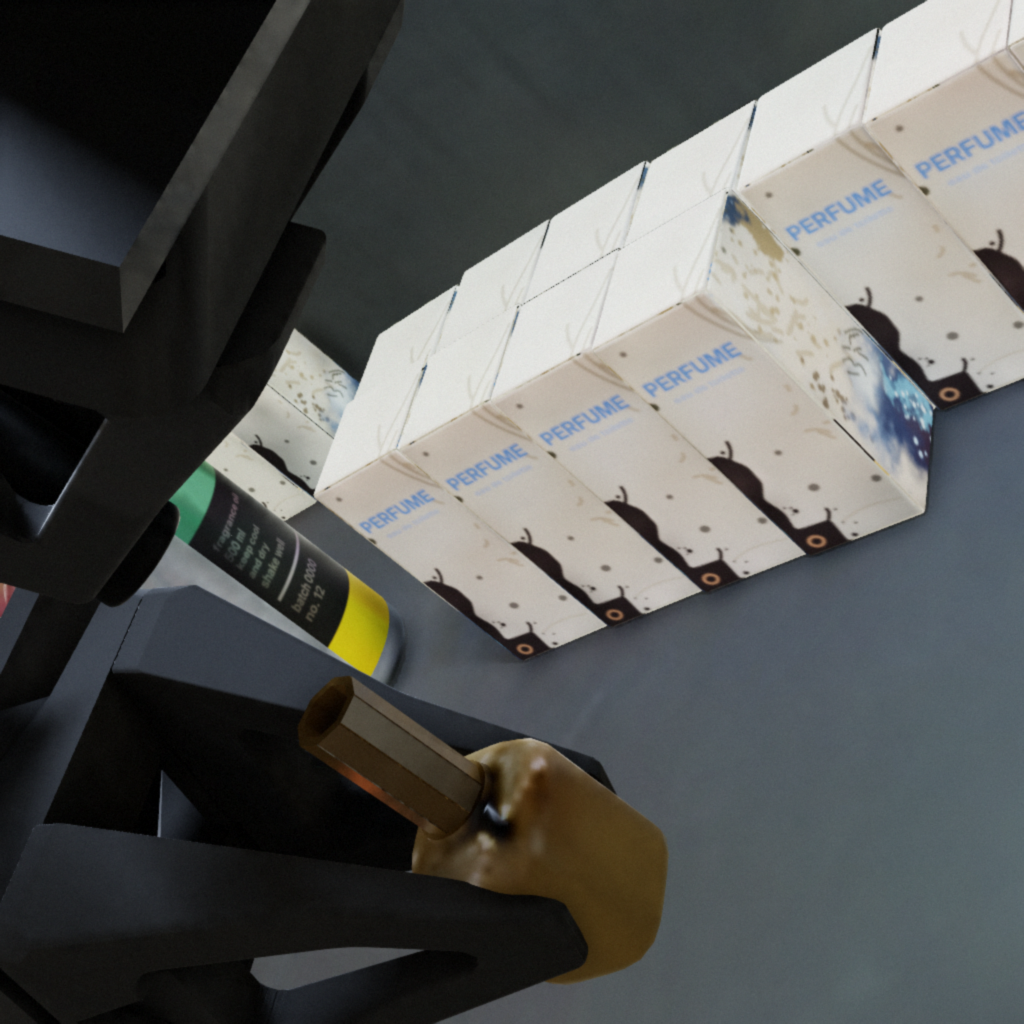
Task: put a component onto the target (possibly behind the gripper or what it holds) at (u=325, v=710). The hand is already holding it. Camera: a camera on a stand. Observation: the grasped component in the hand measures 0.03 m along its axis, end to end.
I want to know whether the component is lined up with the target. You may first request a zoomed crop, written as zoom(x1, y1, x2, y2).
zoom(0, 270, 620, 890)
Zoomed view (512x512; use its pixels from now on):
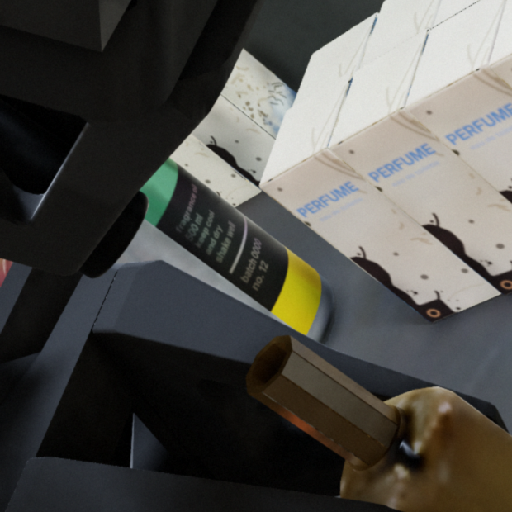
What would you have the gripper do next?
Swing the component's tail end 3 deg toward the top of the picture and 6 deg to the near side, pivoting on its leading end. Move the component 3 mm toward the bottom of the picture and 1 mm to the near side. Then push it straight on.
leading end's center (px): (122,238)
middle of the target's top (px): (268,364)
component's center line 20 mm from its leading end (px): (13,168)
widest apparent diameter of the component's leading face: 100 px
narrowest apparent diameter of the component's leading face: 21 px
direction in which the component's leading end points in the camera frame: [0.75, 0.55, 0.37]
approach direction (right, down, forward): [0.68, 0.58, 0.45]
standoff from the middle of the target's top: 33 mm
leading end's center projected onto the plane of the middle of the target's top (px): (275,349)
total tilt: 7 deg
